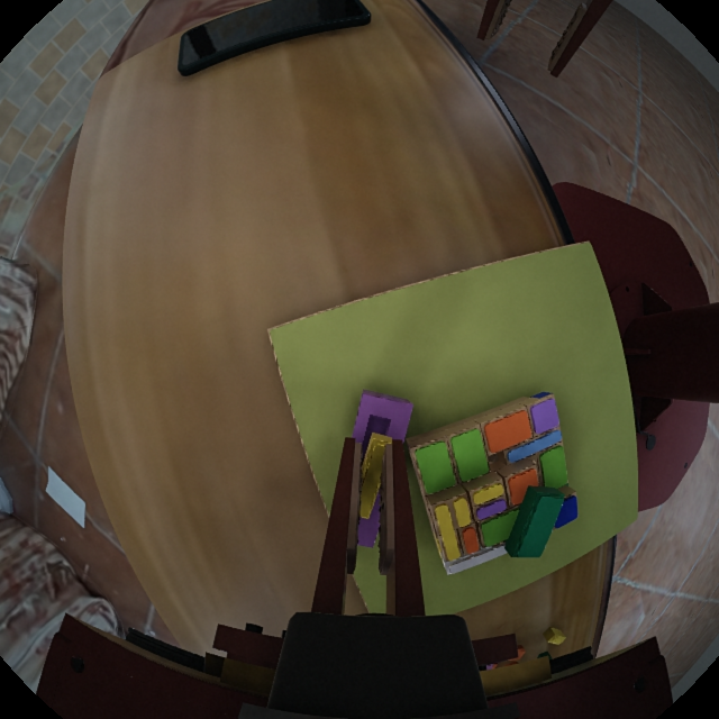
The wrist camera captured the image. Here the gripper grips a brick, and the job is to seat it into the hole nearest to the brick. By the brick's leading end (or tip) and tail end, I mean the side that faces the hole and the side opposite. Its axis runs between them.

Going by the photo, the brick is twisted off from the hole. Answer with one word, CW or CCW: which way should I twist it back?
CCW
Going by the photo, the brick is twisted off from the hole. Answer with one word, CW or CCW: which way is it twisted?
CW
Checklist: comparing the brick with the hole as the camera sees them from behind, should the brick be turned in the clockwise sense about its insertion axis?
No
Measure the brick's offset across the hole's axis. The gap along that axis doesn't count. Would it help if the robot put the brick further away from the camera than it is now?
No
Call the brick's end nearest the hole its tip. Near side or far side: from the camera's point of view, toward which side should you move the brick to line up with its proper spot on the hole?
Near side
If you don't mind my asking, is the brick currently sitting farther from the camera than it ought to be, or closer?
farther
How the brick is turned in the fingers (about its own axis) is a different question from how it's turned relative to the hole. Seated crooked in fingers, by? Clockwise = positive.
+13°
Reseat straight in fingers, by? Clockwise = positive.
-13°
